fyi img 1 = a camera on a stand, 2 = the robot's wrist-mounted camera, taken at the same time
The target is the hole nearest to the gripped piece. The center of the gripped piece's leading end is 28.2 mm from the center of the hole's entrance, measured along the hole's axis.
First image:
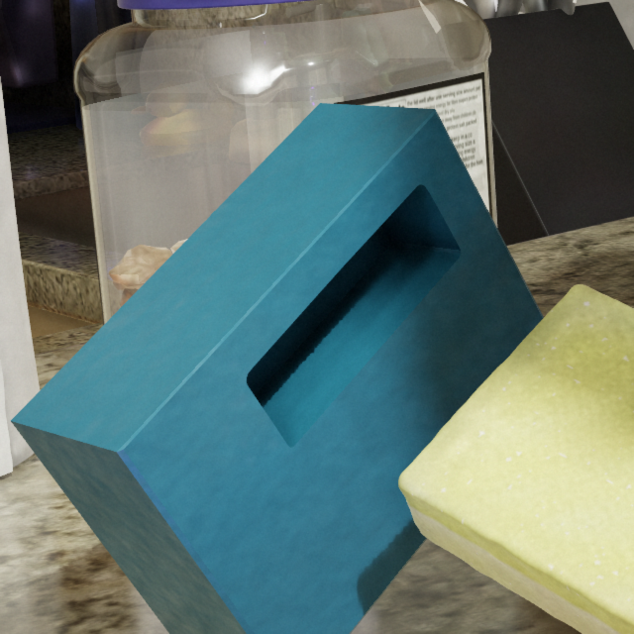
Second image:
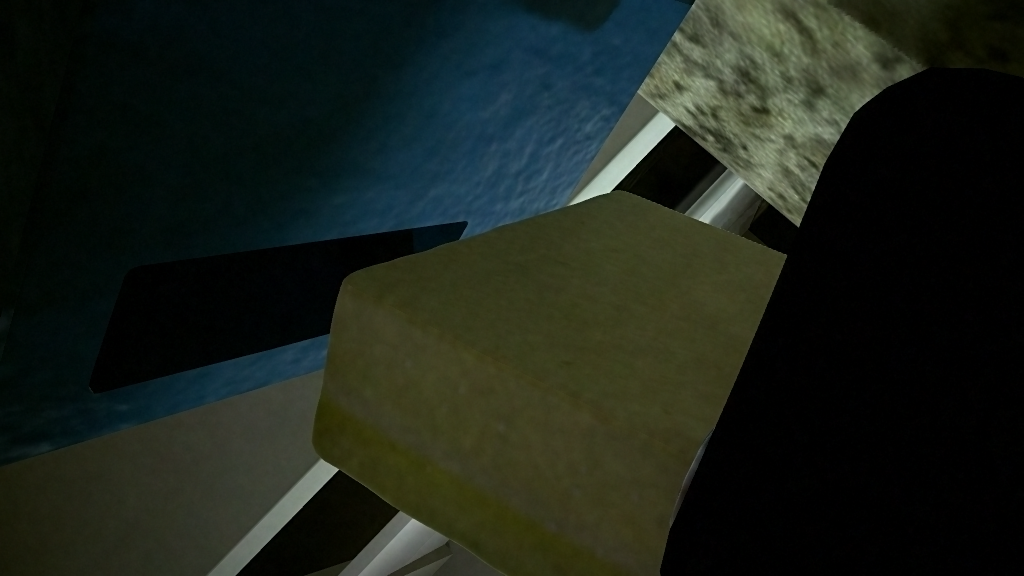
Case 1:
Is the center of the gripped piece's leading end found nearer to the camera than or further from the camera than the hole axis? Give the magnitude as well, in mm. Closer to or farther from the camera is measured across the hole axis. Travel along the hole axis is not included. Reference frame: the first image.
Further, 21.8 mm

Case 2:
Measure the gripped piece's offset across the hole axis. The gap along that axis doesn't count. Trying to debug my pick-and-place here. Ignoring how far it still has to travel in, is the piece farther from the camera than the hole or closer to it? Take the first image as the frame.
Farther

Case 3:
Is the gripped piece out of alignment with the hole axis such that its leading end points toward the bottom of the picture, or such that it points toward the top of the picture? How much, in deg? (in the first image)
Up, 14°

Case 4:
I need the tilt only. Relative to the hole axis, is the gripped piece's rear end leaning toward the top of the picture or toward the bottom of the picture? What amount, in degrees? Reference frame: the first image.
Down, 14°

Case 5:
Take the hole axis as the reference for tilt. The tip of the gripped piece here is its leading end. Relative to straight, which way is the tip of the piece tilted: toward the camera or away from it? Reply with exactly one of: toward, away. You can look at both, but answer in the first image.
toward

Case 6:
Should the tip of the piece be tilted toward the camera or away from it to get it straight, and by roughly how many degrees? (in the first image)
Away from the camera, 10°

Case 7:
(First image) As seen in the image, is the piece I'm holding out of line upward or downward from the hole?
downward

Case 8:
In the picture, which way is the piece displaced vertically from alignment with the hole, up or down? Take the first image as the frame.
Down

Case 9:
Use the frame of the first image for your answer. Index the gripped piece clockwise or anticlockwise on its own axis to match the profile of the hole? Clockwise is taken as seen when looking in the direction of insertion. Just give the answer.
Clockwise

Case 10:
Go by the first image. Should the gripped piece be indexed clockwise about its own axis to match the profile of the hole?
Yes
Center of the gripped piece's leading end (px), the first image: [495, 402]
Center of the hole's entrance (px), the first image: [357, 312]
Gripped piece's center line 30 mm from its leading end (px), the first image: [597, 457]
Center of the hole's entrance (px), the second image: [308, 294]
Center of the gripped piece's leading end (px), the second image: [488, 291]
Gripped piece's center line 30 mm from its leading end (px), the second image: [691, 392]
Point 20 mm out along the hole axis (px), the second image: [384, 379]
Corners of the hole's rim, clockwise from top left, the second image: [127, 267], [471, 219], [418, 311], [82, 398]
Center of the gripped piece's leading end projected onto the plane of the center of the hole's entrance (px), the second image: [360, 165]
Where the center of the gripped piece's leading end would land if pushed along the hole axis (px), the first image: [410, 385]

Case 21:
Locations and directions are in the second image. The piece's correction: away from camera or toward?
Away from the camera.

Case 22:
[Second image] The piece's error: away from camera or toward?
Toward the camera.

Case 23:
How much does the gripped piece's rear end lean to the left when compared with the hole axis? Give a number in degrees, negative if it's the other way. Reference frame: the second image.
-16

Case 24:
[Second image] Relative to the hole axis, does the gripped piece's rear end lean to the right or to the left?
Right
